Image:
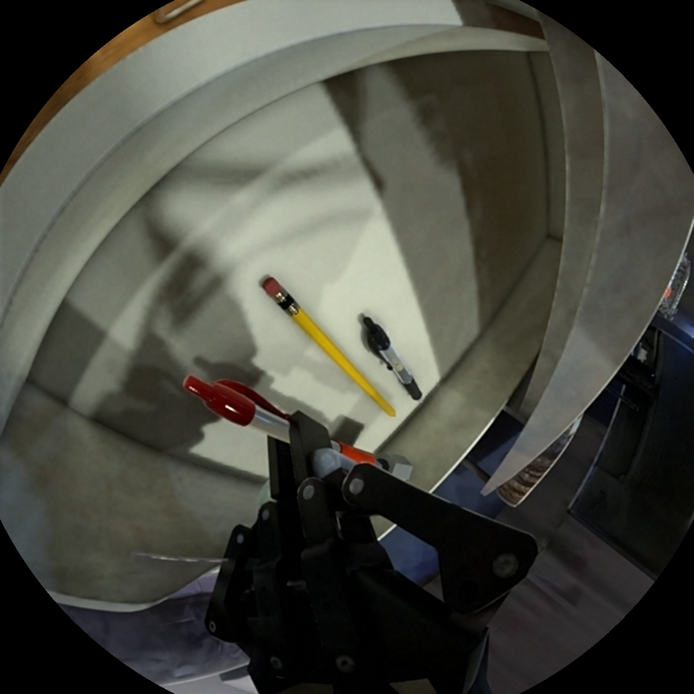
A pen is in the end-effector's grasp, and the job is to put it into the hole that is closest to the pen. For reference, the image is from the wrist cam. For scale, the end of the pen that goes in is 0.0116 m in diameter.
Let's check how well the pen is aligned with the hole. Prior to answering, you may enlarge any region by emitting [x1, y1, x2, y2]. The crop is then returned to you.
[330, 400, 430, 500]
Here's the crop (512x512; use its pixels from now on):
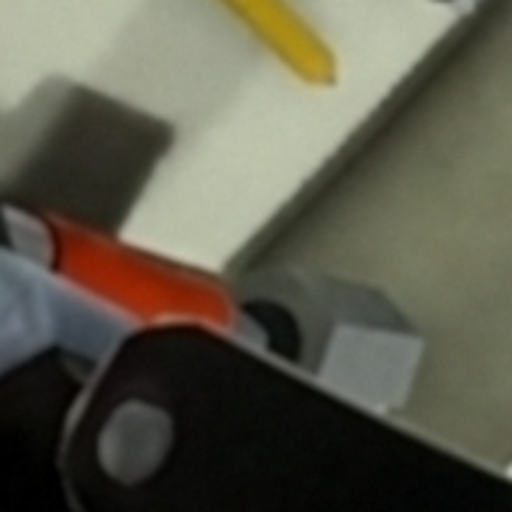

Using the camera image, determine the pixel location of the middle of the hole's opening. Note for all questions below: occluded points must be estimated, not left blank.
x=259, y=342

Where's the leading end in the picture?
x=254, y=342

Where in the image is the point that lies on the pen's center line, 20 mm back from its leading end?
x=183, y=318

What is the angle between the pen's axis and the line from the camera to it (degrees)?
29

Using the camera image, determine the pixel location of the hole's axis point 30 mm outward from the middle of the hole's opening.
x=160, y=327

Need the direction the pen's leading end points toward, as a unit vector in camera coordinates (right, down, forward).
[0.55, 0.51, 0.66]

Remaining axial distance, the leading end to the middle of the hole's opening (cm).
0.14 cm

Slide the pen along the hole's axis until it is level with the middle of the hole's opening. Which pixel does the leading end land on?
x=258, y=343

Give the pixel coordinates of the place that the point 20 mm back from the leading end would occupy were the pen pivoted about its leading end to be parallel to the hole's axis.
x=190, y=333

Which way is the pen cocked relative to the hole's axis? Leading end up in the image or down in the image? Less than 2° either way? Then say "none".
down

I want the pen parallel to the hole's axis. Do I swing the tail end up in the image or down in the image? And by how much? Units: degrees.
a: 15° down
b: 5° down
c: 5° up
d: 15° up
b

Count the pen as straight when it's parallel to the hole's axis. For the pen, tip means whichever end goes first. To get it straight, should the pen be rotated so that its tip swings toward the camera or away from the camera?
Away from the camera

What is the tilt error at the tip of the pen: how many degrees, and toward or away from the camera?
4° toward the camera
